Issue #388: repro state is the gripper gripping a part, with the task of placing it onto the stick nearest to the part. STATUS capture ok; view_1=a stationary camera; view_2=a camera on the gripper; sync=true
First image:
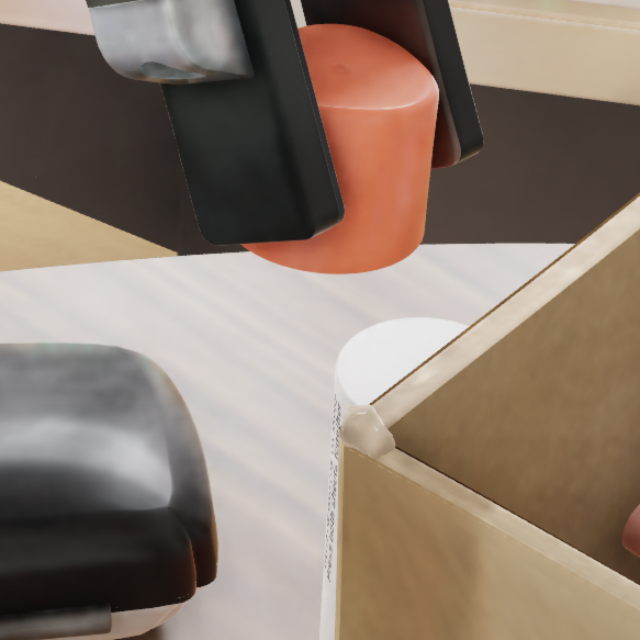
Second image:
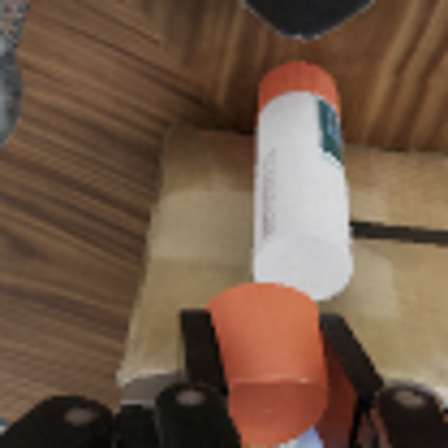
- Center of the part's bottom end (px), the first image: (323, 223)
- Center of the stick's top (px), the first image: (426, 372)
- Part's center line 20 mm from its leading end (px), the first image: (336, 96)
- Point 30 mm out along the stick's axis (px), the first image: (439, 202)
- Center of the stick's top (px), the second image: (302, 270)
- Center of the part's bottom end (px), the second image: (259, 323)
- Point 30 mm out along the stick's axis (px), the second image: (302, 365)
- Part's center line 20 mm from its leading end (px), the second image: (265, 397)
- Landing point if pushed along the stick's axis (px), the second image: (262, 236)
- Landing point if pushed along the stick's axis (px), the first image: (315, 378)

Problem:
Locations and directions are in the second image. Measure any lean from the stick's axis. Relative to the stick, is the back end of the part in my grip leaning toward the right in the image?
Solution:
Yes

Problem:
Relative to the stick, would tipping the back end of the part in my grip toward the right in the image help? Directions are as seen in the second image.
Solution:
No

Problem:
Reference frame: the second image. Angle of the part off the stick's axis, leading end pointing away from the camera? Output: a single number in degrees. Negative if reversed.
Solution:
1

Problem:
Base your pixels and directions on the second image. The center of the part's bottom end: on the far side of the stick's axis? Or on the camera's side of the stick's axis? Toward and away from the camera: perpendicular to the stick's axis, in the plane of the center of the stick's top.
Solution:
Camera's side

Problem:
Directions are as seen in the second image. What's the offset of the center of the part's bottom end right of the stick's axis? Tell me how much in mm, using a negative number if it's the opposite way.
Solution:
-10.4

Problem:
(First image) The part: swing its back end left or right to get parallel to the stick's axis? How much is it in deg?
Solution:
Left, 2°

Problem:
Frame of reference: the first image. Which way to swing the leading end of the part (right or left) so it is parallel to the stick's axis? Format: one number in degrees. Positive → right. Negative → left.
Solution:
2

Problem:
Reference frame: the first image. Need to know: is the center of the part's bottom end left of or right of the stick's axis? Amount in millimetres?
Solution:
Left, 15.9 mm

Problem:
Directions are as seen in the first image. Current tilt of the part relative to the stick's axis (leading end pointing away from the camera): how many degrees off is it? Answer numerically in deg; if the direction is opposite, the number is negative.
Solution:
-6

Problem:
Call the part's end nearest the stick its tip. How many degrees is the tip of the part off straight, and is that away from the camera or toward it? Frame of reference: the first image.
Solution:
6°, toward the camera
